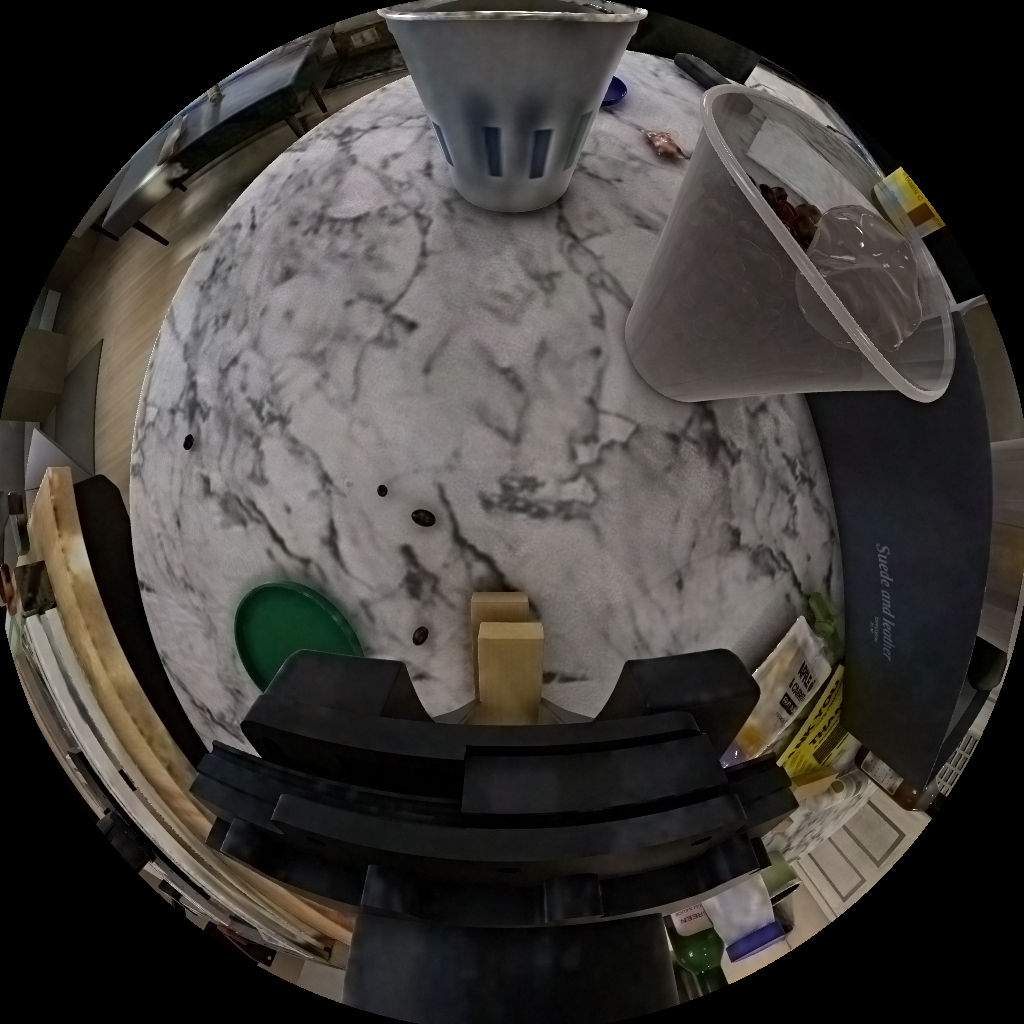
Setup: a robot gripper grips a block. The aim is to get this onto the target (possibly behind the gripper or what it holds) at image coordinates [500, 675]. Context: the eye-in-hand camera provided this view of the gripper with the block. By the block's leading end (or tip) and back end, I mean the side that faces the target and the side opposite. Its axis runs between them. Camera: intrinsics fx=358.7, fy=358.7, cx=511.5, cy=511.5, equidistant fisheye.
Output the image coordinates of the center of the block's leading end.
(510, 693)

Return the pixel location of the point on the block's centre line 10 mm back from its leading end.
(510, 707)

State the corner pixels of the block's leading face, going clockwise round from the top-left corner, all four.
(480, 621), (541, 621), (534, 748), (484, 748)

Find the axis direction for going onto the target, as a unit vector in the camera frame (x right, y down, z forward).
[-0.02, -0.09, 1.00]

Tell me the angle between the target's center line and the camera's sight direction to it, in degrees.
31

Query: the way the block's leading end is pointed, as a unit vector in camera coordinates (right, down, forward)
[0.00, -0.14, 0.99]

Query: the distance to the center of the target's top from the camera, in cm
17.1 cm

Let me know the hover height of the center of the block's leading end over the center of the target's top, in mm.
7.0

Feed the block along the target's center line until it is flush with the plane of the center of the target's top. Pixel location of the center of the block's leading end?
(510, 685)

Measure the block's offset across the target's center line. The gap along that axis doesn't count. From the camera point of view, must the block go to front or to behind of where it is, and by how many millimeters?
To front, 5.5 mm

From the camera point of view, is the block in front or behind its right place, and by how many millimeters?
Behind, 5.5 mm

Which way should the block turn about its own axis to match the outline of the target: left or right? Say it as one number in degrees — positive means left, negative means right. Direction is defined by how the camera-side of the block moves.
1

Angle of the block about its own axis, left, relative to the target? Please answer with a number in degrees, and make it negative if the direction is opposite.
-1

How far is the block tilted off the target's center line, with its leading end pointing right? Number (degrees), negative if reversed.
1

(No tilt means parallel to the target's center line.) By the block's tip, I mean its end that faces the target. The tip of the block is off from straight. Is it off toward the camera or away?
toward

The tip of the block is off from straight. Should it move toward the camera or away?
away
